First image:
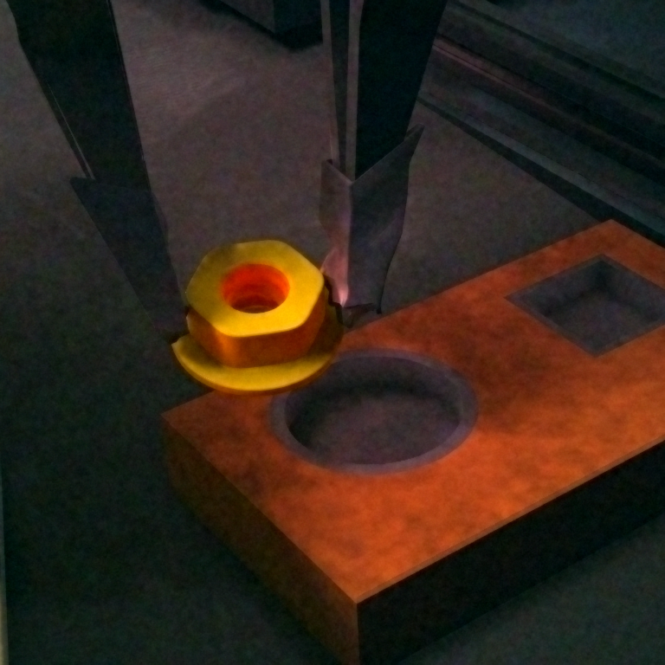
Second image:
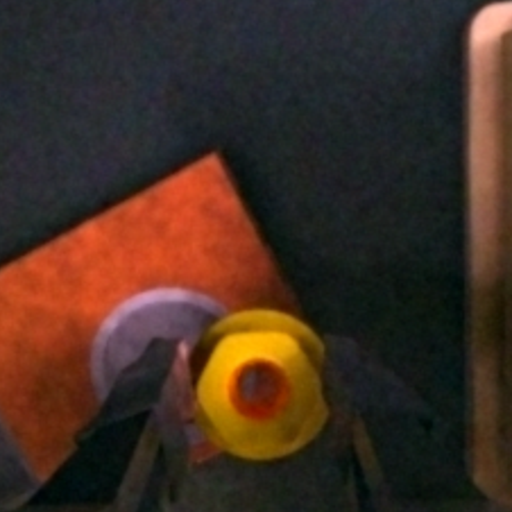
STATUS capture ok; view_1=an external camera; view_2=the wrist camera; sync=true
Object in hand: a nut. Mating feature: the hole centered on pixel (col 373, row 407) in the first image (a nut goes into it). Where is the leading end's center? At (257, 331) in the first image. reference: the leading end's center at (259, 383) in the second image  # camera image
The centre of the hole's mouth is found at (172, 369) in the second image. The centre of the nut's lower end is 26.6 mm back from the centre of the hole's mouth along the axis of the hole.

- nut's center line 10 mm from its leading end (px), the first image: (255, 297)
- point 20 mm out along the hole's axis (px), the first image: (370, 330)
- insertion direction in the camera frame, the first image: [0.05, 0.83, 0.56]
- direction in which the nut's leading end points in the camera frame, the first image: [0.00, 0.67, 0.74]
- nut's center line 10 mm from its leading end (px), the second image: (258, 387)
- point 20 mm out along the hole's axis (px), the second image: (163, 395)
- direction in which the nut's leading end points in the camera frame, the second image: [0.10, -0.01, 1.00]
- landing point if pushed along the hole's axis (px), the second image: (259, 349)
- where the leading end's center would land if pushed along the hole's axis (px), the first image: (266, 436)
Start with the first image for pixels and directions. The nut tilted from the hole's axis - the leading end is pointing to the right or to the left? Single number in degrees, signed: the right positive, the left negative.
-2
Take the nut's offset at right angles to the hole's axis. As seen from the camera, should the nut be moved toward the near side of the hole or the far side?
far
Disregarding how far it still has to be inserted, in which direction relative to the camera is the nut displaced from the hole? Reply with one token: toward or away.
toward
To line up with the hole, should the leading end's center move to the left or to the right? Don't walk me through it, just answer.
right
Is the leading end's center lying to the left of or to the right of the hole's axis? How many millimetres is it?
22.9 mm left
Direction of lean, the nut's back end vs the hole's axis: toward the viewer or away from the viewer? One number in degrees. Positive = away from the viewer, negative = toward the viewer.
-14
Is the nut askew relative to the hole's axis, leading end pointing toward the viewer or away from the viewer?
away
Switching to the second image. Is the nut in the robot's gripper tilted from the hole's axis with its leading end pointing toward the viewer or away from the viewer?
away
